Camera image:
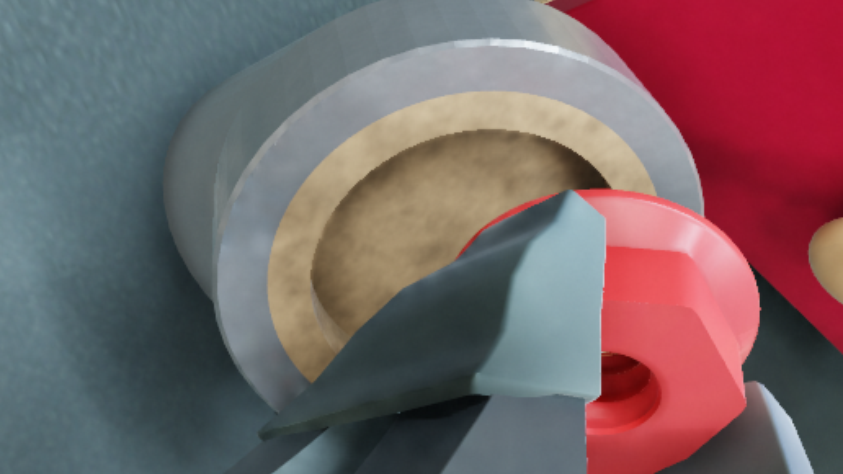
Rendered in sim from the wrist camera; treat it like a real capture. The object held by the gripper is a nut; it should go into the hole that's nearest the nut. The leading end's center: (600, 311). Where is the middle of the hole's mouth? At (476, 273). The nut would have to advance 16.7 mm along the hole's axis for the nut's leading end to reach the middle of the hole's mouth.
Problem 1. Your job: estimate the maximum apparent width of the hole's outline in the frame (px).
324

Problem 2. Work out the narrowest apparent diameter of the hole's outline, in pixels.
261

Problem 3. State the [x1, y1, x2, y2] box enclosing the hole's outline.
[311, 130, 627, 399]

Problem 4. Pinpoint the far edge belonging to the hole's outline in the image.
(527, 382)

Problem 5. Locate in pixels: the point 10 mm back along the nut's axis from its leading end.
(600, 377)

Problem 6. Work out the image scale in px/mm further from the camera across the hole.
6.4

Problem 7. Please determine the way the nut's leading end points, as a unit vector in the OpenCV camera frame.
[0.01, -0.59, 0.81]

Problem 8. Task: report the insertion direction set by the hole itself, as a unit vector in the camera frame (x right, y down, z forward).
[-0.30, -0.47, 0.83]

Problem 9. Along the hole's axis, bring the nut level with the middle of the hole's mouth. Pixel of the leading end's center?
(561, 235)

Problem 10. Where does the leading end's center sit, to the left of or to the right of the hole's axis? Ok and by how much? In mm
11.8 mm right

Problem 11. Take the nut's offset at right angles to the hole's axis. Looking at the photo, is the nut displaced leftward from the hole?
No

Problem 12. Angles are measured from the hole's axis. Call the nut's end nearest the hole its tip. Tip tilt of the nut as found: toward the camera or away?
As found, the tip is tilted 2° toward the camera.

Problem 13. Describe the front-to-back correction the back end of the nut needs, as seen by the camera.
Leaning toward the camera

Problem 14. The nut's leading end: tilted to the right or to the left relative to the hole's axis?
right

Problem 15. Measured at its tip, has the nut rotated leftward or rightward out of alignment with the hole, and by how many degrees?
Rightward, 19°

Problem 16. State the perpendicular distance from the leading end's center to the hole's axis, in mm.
11.8
